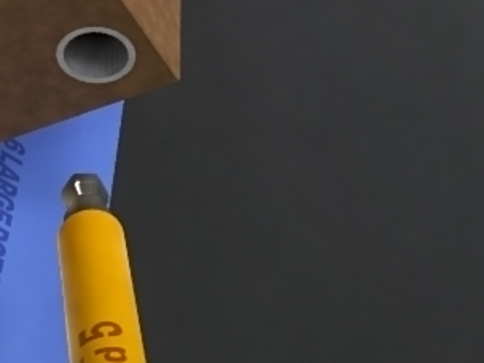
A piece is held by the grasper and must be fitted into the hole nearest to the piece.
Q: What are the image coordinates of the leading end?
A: (83, 186)
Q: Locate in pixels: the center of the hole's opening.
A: (96, 55)
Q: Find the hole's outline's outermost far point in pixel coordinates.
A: (94, 78)
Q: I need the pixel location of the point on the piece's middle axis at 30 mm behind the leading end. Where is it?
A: (101, 326)
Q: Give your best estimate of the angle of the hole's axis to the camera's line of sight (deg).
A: 44.7°
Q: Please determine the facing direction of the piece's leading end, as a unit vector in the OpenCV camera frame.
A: [-0.14, -0.44, 0.89]
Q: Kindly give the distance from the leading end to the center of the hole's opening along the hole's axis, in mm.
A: 23.1 mm
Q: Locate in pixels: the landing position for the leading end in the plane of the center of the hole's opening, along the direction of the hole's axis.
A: (91, 52)
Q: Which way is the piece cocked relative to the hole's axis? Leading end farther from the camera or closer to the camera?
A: farther
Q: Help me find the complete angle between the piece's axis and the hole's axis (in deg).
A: 20.4°
